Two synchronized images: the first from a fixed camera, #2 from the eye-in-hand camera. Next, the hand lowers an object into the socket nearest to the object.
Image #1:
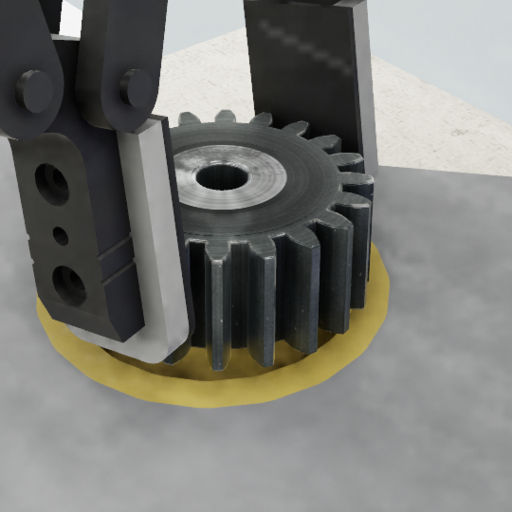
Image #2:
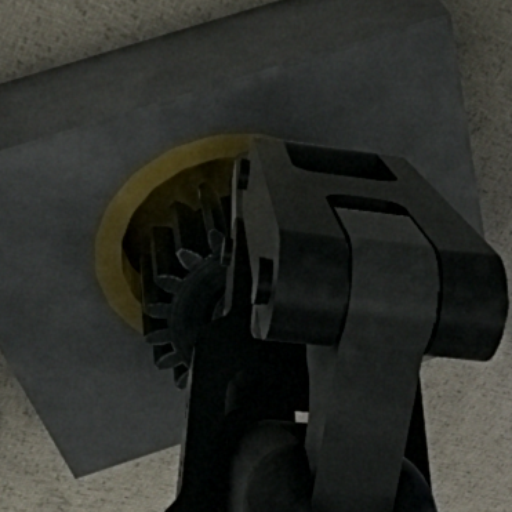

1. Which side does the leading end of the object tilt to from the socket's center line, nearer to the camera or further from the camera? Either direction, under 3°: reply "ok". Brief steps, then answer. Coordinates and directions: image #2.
Leading end at (248, 265)
10 mm back along its center line: (255, 290)
If it were straight, that would be at (255, 292)
The difference has a component of 2.4 px nearer to the camera
At about 3.44 px/mm, that's 2.4 / 3.44 = 0.7 mm
Its tail end leans asin(0.7 / 10) = 4° that way, so its leading end points further from the camera
=> further
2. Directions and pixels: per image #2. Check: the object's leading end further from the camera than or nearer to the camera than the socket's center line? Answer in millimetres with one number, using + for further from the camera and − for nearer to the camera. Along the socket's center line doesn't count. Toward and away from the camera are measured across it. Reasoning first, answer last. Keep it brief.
Image #2: leading end at (248, 265), socket at (232, 250)
Image #1: leading end at (222, 276), socket at (211, 278)
Let g be the gap along the axis, d the offset away from image #2's camera, and s the offset to the right in image #2
s ≈ 2.9 mm
In image #2 it looks 4.5 mm out along the axis: 0.61 g + 0.8 d - 0.01 s = 4.5
In image #1 it looks 0.2 mm out along the axis: 0.78 g - 0.6 d - 0.18 s = 0.2
Solving: g = 3.3 mm, d = 3.1 mm
=> 3.1
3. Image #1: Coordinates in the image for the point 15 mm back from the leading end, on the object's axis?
(222, 202)
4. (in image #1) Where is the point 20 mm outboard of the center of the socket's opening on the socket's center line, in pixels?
(208, 184)
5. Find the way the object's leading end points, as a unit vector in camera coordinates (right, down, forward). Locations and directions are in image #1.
[0.02, 0.92, 0.38]
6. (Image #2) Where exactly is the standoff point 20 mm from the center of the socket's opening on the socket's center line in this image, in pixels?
(245, 304)
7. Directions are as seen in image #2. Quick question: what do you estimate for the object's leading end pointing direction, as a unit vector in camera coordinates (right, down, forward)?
[-0.22, -0.44, 0.87]
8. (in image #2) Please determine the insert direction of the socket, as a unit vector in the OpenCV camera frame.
[-0.23, -0.50, 0.83]
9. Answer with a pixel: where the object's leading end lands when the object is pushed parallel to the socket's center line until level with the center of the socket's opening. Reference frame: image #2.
(246, 257)
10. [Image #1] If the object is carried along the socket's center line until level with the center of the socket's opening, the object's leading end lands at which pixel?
(222, 292)
